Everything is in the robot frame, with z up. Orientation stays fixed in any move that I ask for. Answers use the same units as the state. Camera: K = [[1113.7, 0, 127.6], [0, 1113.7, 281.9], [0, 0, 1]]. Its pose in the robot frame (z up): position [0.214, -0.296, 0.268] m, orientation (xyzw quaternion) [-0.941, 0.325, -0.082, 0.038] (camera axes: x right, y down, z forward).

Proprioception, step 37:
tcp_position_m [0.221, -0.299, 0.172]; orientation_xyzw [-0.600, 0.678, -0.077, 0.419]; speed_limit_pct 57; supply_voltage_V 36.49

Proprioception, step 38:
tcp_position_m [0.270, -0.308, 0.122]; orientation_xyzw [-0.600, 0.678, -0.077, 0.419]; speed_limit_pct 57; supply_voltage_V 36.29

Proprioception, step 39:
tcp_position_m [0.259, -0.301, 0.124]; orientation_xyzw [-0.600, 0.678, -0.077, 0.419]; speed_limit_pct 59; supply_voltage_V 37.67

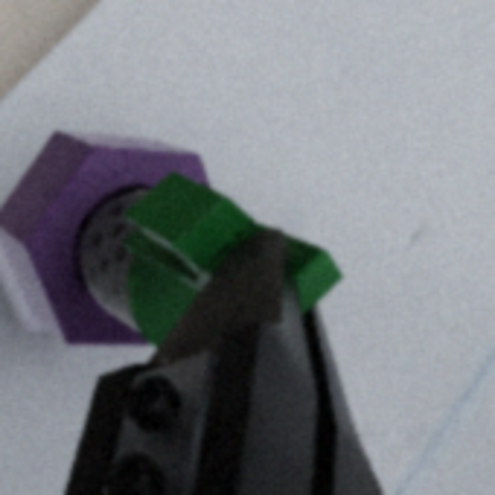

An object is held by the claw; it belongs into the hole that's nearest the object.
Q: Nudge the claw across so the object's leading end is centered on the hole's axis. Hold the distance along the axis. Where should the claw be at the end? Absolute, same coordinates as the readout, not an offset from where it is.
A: [0.260, -0.303, 0.123]
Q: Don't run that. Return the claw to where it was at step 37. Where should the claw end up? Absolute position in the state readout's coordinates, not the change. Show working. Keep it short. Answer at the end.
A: Now at [0.259, -0.301, 0.124]
Move by [-0.038, 0.002, 0.048]
x: 0.259 - 0.038 = 0.221
y: -0.301 + 0.002 = -0.299
z: 0.124 + 0.048 = 0.172
Answer: [0.221, -0.299, 0.172]
